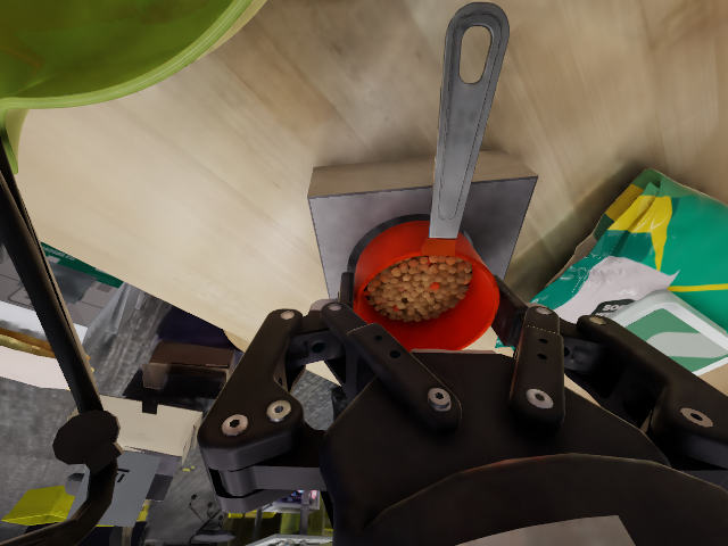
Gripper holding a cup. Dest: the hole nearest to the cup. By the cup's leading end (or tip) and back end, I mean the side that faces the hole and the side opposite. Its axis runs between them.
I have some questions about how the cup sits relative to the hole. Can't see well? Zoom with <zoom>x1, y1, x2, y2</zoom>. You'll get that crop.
<zoom>290, 160, 520, 390</zoom>
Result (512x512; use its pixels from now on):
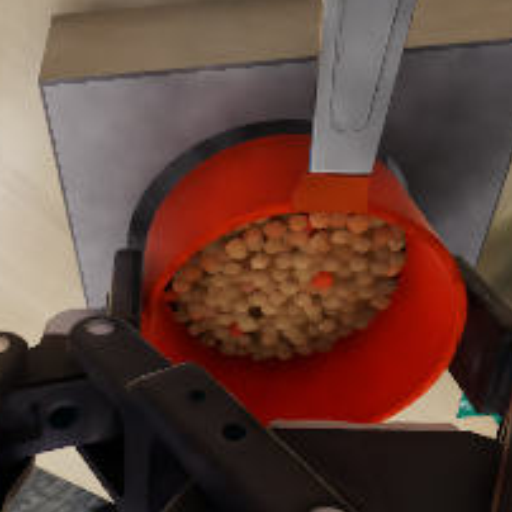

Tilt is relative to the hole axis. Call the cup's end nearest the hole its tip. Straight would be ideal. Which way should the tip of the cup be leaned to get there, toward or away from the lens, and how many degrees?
Toward the lens, 7°

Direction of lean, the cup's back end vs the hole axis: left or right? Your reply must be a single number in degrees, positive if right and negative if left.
0

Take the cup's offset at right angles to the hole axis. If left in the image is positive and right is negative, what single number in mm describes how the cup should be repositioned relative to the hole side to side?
+1.8 mm

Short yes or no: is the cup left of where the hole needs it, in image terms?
No

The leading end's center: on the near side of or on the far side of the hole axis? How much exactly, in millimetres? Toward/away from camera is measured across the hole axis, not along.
near side, 0.7 mm

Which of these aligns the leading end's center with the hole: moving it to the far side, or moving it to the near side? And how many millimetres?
far side, 0.7 mm

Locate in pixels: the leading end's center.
[278, 256]

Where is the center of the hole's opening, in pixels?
[268, 245]

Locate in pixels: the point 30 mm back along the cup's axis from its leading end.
[298, 330]

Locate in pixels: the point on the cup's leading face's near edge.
[246, 139]

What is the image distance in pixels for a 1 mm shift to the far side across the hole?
2.7

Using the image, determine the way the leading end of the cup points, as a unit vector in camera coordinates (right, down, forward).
[-0.01, -0.57, 0.82]

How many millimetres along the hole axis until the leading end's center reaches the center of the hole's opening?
6.2 mm

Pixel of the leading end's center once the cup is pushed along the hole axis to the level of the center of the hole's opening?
[274, 241]

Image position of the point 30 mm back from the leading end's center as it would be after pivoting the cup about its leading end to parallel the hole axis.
[302, 340]

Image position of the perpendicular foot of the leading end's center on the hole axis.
[272, 259]
